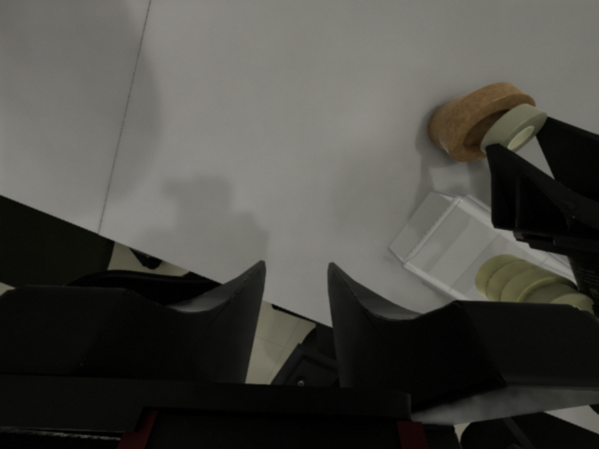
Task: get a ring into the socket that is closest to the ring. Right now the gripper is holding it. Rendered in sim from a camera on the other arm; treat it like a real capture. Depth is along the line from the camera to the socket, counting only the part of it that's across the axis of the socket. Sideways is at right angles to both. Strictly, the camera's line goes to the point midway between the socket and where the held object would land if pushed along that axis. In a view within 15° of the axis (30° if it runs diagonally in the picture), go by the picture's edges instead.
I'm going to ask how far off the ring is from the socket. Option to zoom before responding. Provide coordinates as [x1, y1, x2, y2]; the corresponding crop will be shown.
[430, 60, 570, 200]
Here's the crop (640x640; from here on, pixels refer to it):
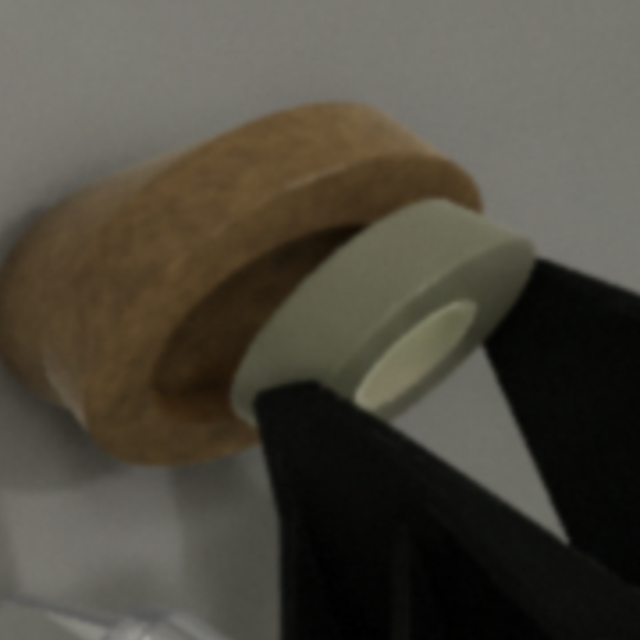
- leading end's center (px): [334, 314]
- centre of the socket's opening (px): [271, 332]
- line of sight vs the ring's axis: 68 degrees
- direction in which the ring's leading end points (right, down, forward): [-0.39, -0.72, 0.57]
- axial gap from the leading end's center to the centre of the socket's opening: 12.0 mm
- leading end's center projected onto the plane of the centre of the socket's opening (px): [301, 282]
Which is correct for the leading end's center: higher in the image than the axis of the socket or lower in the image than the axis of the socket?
higher
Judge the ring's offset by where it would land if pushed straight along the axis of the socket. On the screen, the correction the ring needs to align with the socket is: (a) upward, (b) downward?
(b) downward
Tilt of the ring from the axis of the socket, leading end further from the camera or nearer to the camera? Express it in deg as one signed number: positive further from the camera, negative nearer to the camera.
-14
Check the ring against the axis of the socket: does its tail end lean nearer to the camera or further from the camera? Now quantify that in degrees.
further, 14 degrees
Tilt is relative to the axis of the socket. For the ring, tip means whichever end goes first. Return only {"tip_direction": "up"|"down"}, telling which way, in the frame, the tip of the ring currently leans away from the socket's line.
{"tip_direction": "down"}
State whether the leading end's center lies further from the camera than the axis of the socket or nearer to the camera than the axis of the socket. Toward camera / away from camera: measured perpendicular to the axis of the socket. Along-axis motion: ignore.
nearer
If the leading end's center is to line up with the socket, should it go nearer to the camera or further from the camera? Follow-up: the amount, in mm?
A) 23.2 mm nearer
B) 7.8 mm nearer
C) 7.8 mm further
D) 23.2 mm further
C
